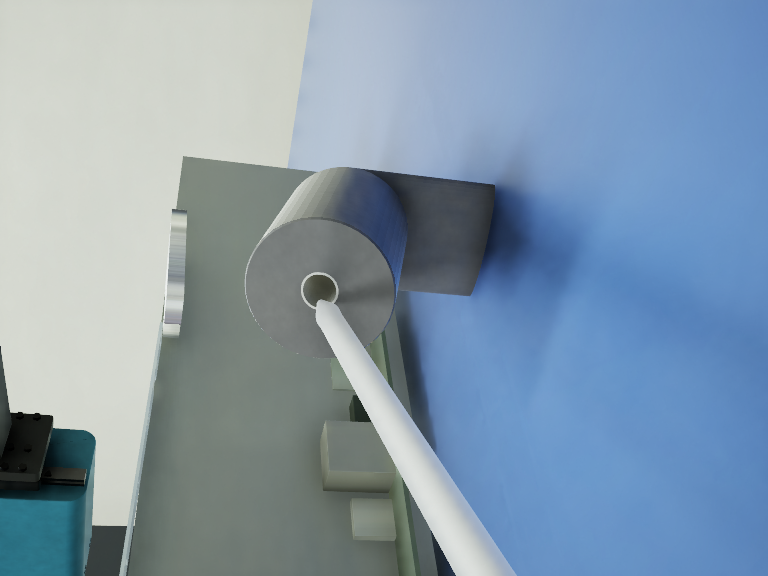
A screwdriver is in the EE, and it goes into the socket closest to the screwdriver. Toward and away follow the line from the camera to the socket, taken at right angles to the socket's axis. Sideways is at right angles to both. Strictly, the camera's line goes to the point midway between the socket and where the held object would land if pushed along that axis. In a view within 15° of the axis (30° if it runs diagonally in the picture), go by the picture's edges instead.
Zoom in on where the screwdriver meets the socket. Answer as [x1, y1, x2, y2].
[240, 240, 360, 360]
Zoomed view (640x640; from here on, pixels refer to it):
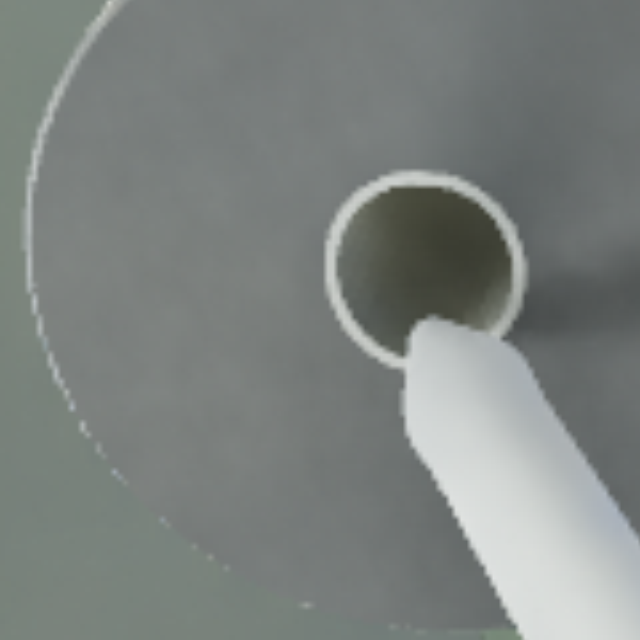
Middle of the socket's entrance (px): x=424, y=273
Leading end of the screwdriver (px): x=431, y=339
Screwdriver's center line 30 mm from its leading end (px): x=545, y=556
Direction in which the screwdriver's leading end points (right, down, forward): [-0.22, -0.25, 0.94]
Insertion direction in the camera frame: [0.08, -0.38, 0.92]
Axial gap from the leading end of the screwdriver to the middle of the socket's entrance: 2.4 mm
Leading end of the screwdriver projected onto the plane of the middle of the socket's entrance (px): x=440, y=318

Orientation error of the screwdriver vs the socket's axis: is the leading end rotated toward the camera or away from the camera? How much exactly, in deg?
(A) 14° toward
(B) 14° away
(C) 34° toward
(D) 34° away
B

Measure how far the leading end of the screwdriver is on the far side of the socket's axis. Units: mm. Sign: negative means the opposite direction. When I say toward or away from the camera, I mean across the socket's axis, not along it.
1.7
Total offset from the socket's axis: 2.2 mm
